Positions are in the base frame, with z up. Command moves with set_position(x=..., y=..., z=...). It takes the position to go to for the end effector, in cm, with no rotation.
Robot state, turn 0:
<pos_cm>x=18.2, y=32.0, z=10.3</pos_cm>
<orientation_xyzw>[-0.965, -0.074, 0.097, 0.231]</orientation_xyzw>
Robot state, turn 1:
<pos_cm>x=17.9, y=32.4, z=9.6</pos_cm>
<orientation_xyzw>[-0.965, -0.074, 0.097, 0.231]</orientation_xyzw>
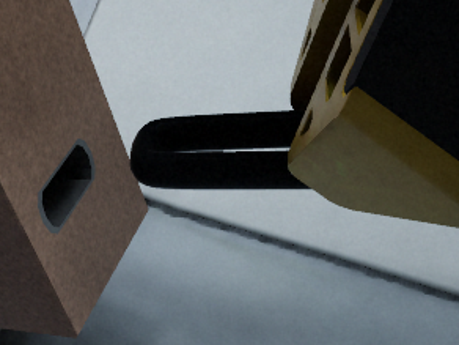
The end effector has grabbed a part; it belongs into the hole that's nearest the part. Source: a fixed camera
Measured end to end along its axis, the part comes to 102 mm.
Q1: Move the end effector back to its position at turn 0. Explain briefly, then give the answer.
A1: Now at x=17.9, y=32.4, z=9.6
Move by x=0.3, y=-0.4, z=0.7
x: 17.9 + 0.3 = 18.2
y: 32.4 - 0.4 = 32.0
z: 9.6 + 0.7 = 10.3
So: set_position(x=18.2, y=32.0, z=10.3)
